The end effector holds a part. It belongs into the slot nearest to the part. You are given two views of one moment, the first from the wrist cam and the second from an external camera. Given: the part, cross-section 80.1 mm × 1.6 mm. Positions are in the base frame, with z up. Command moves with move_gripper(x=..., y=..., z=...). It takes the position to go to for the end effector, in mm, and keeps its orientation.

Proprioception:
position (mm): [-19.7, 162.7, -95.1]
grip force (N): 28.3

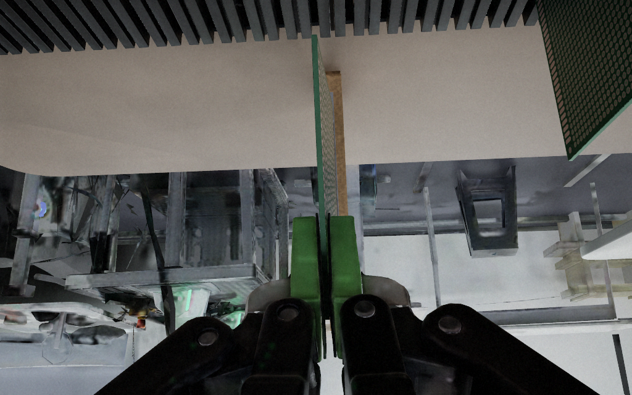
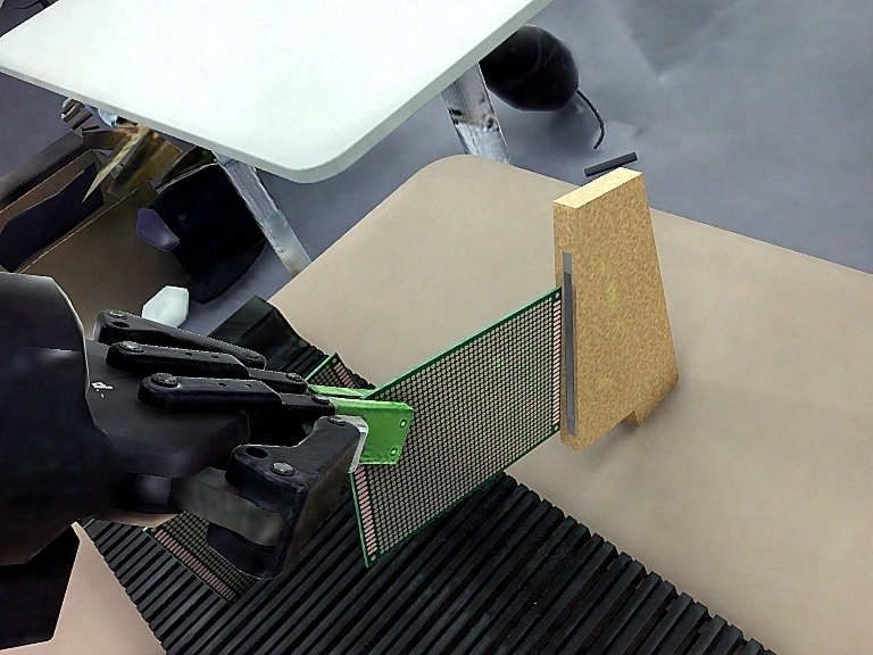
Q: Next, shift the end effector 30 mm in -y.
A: move_gripper(x=-19.7, y=132.7, z=-95.1)
